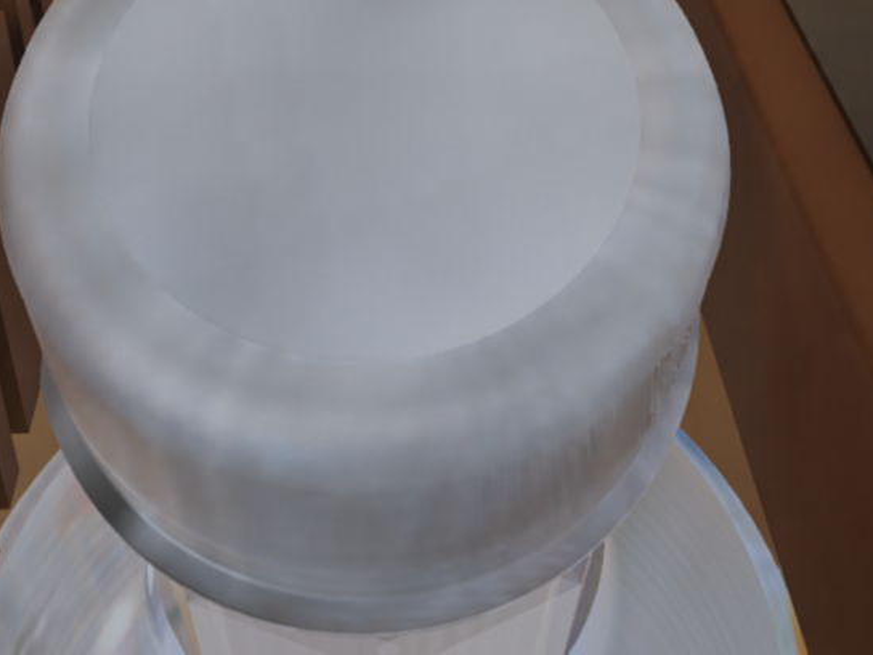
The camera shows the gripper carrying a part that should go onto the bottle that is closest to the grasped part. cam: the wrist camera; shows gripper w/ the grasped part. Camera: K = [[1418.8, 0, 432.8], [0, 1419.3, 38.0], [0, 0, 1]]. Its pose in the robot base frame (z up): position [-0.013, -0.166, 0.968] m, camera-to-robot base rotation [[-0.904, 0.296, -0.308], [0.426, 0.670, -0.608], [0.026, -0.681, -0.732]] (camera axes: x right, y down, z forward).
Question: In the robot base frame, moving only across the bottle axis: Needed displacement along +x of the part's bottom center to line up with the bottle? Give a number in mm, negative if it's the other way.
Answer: +0.7
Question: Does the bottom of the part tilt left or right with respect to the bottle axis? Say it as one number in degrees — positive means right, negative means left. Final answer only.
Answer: +0.2
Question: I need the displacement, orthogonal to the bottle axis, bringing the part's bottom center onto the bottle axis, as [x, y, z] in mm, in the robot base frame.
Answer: [0.7, 2.7, 0.0]
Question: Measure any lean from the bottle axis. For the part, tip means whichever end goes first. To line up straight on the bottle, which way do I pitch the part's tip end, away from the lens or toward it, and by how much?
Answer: Toward the lens, 7.2°
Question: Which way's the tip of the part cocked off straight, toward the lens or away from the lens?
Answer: Away
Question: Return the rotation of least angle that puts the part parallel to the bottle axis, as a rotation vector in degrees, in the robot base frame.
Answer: [7, -3, 0]
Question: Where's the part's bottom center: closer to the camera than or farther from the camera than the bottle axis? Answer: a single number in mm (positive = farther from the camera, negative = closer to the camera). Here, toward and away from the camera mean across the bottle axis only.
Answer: +2.8
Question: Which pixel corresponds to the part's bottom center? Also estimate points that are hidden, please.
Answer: (370, 299)
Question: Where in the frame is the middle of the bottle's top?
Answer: (378, 414)
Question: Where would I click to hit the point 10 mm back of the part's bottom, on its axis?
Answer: (367, 194)
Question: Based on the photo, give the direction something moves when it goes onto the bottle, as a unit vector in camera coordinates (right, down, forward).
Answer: [-0.03, 0.68, 0.73]
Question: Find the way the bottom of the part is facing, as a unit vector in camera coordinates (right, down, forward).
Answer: [-0.03, 0.58, 0.81]
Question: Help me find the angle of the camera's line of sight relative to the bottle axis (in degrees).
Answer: 28.1
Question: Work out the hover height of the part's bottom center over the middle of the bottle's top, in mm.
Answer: 5.9
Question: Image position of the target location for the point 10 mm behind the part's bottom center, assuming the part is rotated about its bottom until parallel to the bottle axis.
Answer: (368, 169)
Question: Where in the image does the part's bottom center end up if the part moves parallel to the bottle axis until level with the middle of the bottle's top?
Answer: (370, 364)
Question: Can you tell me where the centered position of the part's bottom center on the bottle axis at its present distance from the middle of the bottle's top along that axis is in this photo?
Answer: (378, 351)
